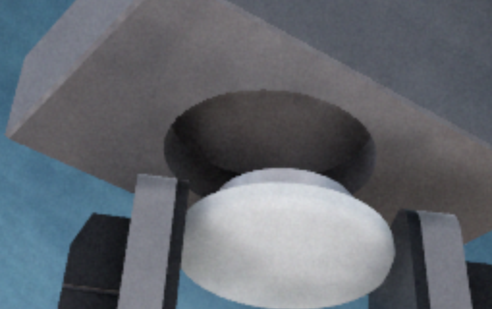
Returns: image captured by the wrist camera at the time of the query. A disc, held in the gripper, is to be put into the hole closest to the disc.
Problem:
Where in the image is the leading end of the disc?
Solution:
[284, 207]
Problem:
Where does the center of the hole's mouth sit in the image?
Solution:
[268, 156]
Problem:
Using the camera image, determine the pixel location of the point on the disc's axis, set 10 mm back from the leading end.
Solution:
[282, 273]
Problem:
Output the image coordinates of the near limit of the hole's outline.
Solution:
[270, 89]
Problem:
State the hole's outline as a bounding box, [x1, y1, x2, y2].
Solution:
[163, 89, 376, 214]
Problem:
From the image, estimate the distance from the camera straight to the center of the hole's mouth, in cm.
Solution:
14.7 cm
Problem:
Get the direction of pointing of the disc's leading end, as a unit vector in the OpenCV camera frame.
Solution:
[0.09, -0.77, 0.63]
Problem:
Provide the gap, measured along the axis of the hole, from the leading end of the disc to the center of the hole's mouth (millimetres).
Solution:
9.7 mm
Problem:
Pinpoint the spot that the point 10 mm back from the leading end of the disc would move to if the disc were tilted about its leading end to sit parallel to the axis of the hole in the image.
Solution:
[282, 272]
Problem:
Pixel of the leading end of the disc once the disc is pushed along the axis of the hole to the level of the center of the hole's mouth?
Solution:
[286, 149]
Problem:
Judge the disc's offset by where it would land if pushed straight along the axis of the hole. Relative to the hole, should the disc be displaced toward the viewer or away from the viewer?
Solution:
Away from the viewer
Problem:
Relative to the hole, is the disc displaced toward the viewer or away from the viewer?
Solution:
Toward the viewer
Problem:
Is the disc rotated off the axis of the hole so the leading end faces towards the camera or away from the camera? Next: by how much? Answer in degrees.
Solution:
Towards, 1°
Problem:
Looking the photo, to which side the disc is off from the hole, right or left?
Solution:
Right
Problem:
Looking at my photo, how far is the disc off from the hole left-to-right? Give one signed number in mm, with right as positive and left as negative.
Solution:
+2.5 mm
